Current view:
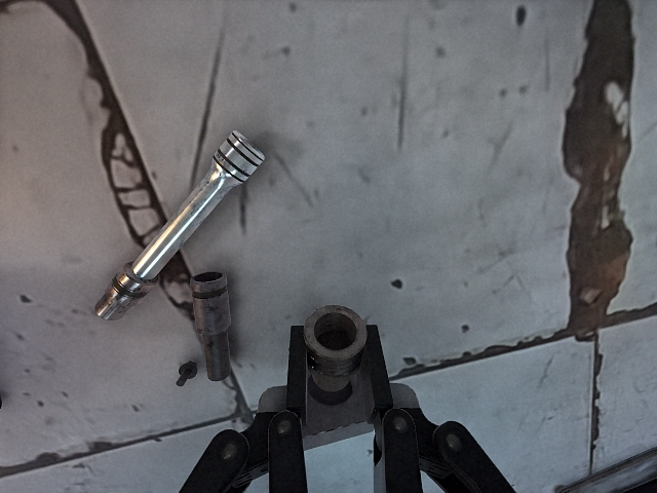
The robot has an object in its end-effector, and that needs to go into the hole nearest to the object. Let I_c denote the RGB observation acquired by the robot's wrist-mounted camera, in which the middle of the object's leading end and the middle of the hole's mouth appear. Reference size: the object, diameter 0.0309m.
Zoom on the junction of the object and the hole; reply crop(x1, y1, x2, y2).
crop(260, 320, 380, 440)
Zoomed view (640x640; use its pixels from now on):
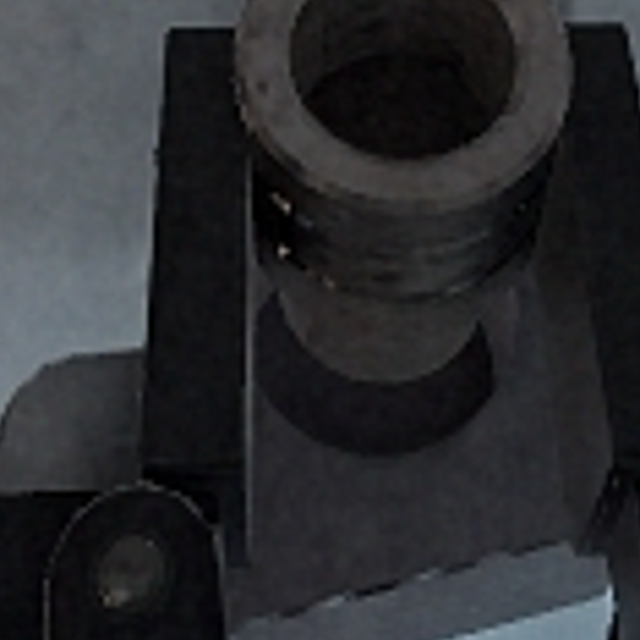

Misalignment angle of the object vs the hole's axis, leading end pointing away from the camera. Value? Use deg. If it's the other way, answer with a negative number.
-5

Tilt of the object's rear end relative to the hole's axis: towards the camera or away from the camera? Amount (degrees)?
Away, 5°
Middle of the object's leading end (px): [381, 275]
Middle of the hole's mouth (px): [376, 296]
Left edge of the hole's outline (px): [238, 276]
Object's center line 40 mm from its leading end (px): [401, 62]
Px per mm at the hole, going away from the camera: 9.3
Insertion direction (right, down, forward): [-0.04, 0.73, 0.69]
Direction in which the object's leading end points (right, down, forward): [-0.04, 0.79, 0.62]
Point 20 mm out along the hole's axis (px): [385, 221]
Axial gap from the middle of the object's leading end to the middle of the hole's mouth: 0.60 cm
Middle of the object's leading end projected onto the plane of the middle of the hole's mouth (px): [379, 296]
